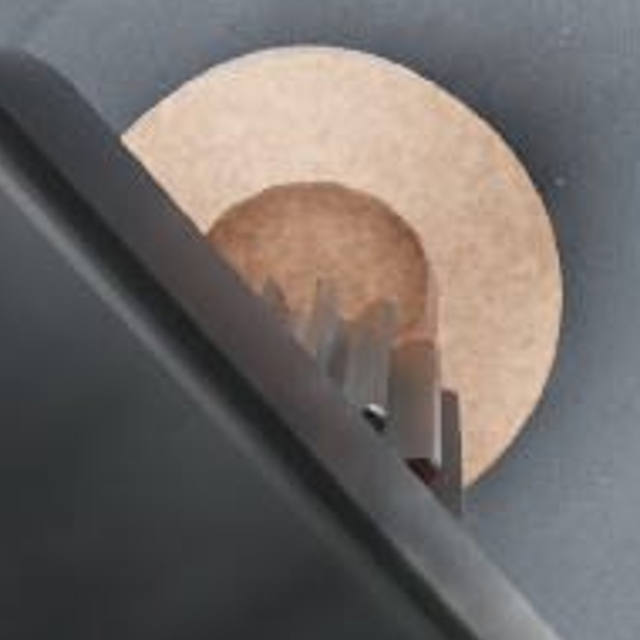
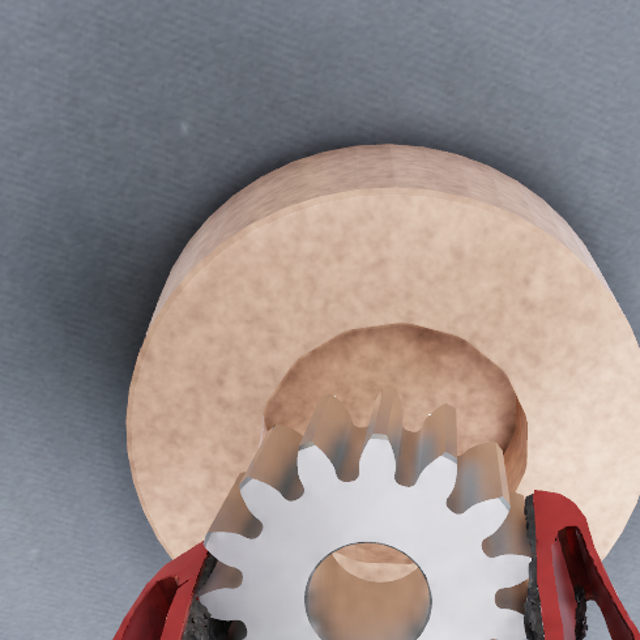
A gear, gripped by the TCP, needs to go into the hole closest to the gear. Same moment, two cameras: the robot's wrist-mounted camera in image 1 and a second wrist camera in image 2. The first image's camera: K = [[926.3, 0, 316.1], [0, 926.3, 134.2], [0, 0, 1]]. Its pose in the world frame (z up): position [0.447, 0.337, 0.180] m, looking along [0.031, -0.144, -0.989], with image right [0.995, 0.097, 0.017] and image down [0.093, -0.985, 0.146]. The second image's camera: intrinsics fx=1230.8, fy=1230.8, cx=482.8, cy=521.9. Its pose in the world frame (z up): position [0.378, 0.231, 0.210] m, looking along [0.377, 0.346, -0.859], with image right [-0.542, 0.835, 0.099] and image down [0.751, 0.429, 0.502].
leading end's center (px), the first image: (306, 411)
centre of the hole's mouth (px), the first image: (310, 308)
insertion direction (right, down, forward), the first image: [-0.02, -0.15, 0.99]
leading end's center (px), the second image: (379, 532)
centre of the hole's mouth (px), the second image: (395, 450)
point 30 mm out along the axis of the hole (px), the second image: (403, 544)
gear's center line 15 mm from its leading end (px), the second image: (373, 570)
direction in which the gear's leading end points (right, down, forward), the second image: [-0.03, -0.33, 0.94]
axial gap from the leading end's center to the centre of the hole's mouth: 31.0 mm
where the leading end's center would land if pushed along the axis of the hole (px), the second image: (374, 436)
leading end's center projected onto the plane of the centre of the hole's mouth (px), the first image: (305, 331)
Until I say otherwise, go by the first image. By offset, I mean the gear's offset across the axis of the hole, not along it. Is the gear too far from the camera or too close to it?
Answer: Too far from the camera, by 4.2 mm.
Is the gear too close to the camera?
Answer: No.
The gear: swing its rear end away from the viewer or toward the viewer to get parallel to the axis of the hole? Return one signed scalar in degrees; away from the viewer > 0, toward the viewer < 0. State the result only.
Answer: -9
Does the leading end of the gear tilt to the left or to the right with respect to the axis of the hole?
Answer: right
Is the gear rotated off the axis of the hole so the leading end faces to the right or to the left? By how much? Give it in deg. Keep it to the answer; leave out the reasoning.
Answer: 8 degrees right
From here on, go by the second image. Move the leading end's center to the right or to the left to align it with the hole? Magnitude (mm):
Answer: 3.2 mm right
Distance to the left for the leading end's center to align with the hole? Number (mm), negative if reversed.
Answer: -3.2
